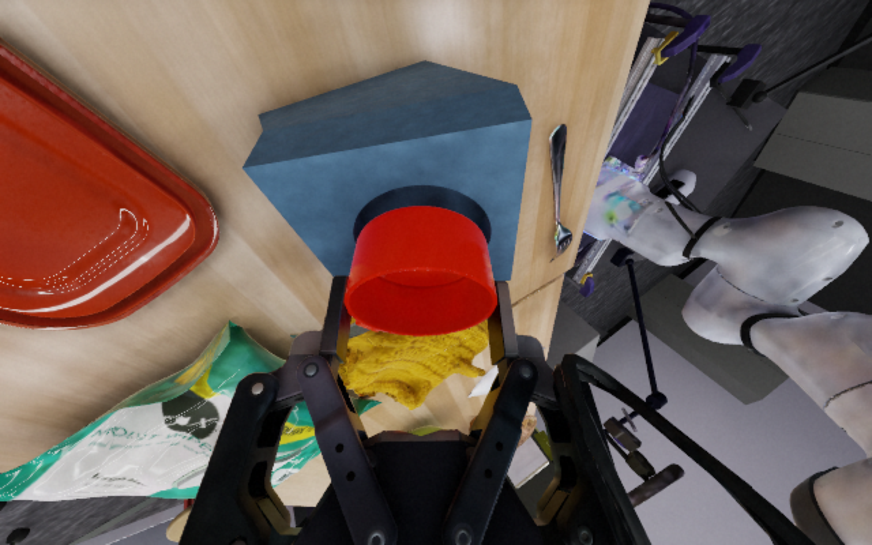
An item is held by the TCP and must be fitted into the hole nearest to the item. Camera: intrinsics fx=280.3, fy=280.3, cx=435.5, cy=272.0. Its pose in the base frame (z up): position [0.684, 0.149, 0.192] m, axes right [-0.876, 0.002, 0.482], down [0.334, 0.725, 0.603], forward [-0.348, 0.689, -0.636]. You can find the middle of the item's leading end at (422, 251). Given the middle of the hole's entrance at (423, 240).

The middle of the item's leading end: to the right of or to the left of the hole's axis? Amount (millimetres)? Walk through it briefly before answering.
Leading end at (422, 251), hole at (423, 240)
Gap along the axis ≈ 4.4 mm
Pushed straight in, it lands at (422, 245)
Its miss has a component of 0.9 px left
Scale that way ≈ 1.79 px/mm
Offset = 0.9 / 1.79 = 0.5 mm
=> 0.5 mm left
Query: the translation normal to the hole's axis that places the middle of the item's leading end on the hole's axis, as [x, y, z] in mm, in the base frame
[-0.1, -3.9, 1.0]
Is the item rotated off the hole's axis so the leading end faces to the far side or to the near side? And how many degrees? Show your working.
If it were straight, the item would be seen about 52° from end-on
It's seen about 53° from end-on
Its rear end leans 53 - 52 = 1° to the far side, so its leading end points to the near side
=> 1 deg to the near side
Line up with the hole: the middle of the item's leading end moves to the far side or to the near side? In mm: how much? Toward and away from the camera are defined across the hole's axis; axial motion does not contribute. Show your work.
Leading end at (422, 251), hole at (423, 240)
Gap along the axis ≈ 4.4 mm
Pushed straight in, it lands at (422, 245)
Its miss has a component of 4.7 px to the far side
Scale that way ≈ 1.16 px/mm
Offset = 4.7 / 1.16 = 4.1 mm
=> 4.1 mm to the near side
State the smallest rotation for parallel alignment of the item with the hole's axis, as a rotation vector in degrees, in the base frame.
[1, -1, 0]
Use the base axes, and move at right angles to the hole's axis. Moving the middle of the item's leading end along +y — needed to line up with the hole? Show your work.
Move right ≈ 0.5 mm, along [-0.90, 0.02, 0.44]
Move to the far side ≈ -4.0 mm, along [-0.08, 0.98, -0.20]
y: 0.5 × 0.02 + -4.0 × 0.98 = -3.9 mm
=> no
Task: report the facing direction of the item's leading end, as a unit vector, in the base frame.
[-0.45, -0.23, -0.86]
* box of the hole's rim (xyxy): [353, 185, 491, 277]
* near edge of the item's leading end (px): (421, 203)
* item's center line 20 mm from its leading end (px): (422, 282)
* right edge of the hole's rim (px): (490, 239)
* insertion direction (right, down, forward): [-0.04, -0.83, 0.56]
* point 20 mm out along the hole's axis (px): (423, 270)
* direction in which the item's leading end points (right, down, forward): [-0.02, -0.84, 0.55]
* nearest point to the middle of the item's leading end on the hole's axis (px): (423, 246)
